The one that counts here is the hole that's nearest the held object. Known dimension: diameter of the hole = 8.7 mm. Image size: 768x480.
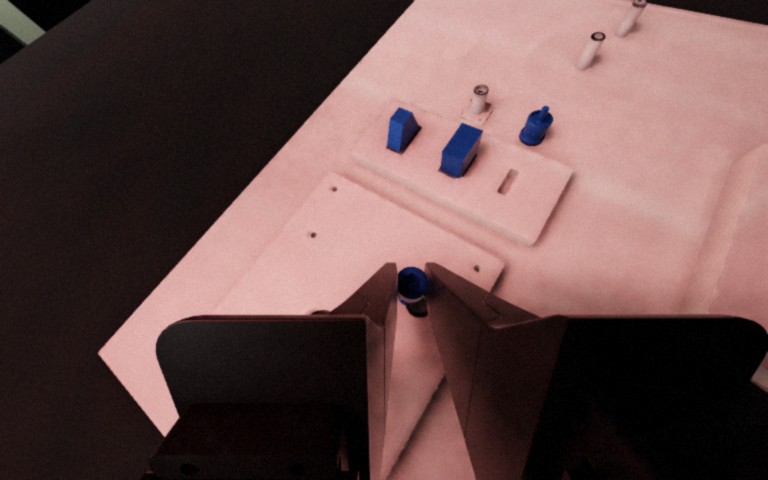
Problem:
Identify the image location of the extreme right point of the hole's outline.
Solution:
(428, 303)
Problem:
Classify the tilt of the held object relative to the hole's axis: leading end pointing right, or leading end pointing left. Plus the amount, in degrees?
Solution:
8 deg left
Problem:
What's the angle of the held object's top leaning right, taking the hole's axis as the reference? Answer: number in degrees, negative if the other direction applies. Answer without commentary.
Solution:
8
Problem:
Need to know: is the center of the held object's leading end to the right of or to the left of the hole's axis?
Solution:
Left
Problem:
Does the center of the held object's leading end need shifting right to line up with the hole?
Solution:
Yes
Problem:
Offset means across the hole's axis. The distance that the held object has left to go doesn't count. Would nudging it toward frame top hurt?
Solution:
Yes
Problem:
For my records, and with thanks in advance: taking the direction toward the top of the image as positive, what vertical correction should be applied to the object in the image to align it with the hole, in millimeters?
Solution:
-3 mm
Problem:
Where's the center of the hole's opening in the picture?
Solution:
(419, 303)
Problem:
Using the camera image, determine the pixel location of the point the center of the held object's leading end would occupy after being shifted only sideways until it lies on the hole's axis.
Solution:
(419, 302)
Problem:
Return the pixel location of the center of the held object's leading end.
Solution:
(406, 296)
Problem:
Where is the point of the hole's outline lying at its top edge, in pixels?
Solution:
(418, 294)
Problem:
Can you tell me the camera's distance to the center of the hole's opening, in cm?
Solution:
13.3 cm
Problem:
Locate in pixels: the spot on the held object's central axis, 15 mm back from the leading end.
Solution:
(409, 289)
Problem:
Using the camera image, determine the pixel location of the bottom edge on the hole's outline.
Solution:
(419, 313)
